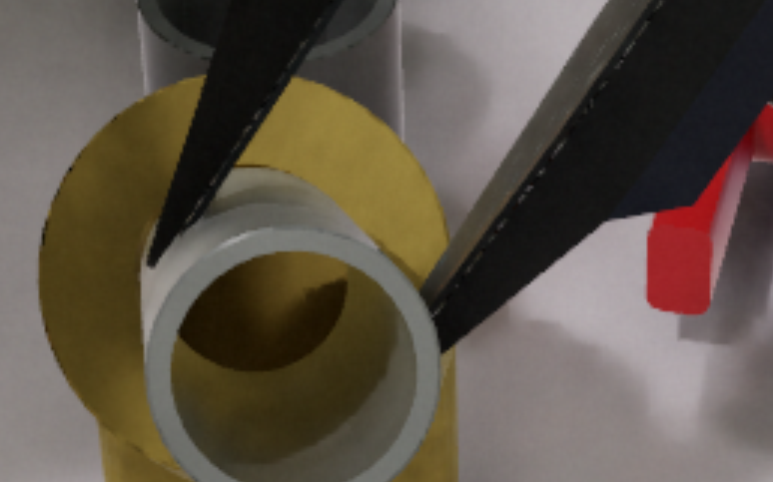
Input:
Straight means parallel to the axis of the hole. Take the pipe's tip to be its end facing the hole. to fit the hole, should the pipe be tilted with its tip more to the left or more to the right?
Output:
right
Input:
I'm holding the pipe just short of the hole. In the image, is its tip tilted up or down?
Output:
Up
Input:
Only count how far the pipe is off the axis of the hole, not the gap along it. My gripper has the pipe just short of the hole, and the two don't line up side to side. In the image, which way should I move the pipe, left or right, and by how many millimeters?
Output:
Left, 2 mm
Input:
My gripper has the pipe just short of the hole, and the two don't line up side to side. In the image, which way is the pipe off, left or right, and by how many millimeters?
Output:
Right, 2 mm
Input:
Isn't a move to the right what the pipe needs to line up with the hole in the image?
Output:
No
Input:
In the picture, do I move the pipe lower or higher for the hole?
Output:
Move it higher in the picture.
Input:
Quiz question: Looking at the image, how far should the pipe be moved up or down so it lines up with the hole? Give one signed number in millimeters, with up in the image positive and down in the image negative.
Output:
+2 mm
